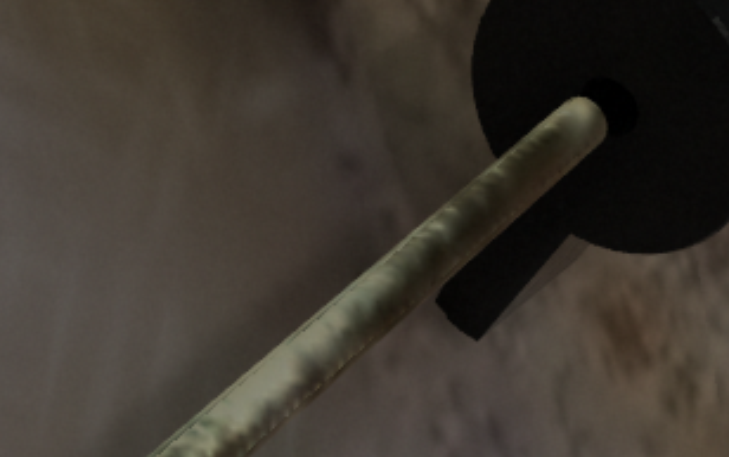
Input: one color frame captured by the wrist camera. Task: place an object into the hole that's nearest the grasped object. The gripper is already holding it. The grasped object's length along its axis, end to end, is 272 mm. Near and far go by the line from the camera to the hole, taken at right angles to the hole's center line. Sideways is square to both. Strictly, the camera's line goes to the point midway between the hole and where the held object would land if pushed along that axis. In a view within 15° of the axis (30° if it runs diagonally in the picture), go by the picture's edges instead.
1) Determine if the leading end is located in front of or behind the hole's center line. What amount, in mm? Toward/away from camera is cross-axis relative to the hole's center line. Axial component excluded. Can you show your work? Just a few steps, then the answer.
Leading end at (584, 121), hole at (609, 106)
Gap along the axis ≈ 6.1 mm
Pushed straight in, it lands at (619, 95)
Its miss has a component of 14.7 px toward the viewer
Scale that way ≈ 9.04 px/mm
Offset = 14.7 / 9.04 = 1.6 mm
Answer: in front, 1.6 mm

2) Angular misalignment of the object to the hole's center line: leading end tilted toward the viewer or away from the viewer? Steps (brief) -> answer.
If it were straight, the object would be seen about 38° from end-on
It's seen about 42° from end-on
Its rear end leans 42 - 38 = 4° away from the viewer, so its leading end points toward the viewer
Answer: toward
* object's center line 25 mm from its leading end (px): (417, 248)
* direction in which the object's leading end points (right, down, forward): [0.60, -0.40, 0.69]
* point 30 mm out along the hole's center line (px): (425, 245)
